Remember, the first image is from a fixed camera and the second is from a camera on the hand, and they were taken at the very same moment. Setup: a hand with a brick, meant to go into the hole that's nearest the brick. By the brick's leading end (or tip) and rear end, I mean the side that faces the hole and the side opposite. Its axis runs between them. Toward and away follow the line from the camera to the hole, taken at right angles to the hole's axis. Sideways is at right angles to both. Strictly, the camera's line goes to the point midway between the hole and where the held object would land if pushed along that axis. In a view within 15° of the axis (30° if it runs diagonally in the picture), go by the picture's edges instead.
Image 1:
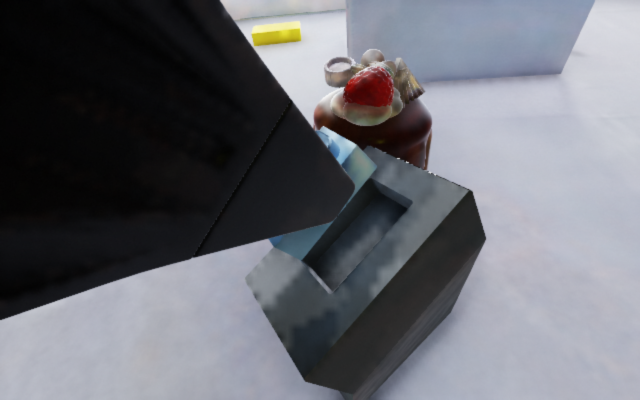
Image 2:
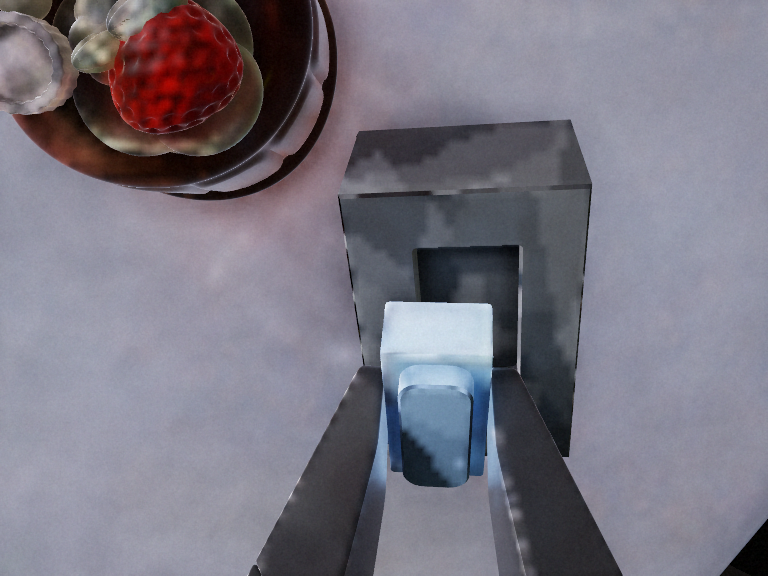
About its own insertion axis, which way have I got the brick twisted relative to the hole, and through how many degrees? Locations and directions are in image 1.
Clockwise, through 3.2 degrees.
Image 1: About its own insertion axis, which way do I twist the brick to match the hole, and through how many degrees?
Counterclockwise, through 3.2 degrees.
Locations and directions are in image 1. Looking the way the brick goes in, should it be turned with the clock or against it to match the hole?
Against it
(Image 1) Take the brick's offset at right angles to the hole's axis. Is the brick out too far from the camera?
Yes
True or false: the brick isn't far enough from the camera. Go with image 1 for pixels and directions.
False
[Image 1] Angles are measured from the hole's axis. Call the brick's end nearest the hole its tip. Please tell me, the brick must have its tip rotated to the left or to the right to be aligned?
To the left.
